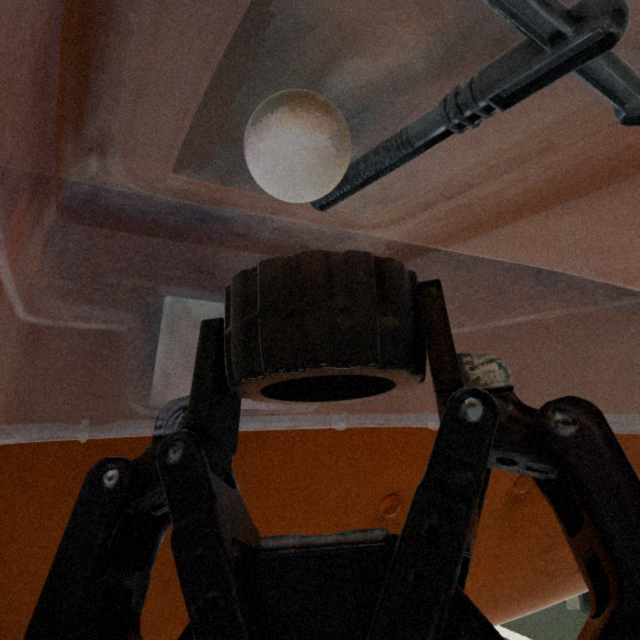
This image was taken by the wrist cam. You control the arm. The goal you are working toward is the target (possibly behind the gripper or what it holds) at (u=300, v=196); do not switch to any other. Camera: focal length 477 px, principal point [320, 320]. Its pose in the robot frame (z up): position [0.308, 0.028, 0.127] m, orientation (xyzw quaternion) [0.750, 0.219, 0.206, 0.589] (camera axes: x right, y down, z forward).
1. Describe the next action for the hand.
Swing the grasped part's tail end 6.4° away from the camera, pivoting on its leading end. Move the grasped part 6 mm left. Then push it straight on.
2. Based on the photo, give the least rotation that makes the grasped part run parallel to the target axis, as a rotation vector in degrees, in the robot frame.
[5, 4, 0]
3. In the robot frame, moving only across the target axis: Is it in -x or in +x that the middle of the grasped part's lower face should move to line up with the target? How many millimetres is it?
-x, 5 mm
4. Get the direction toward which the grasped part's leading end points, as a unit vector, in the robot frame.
[0.06, -0.09, -0.99]
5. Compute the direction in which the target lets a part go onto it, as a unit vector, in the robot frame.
[0.00, 0.00, -1.00]
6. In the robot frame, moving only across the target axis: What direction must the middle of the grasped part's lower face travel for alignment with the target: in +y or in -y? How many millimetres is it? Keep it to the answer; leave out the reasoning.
-y, 3 mm
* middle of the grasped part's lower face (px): [322, 292]
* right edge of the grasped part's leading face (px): [417, 287]
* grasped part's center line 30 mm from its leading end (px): [327, 384]
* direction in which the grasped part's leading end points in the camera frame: [-0.05, -0.94, 0.33]
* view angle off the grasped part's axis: 67.5°
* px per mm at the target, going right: 3.0
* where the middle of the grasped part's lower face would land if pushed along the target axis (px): [316, 195]
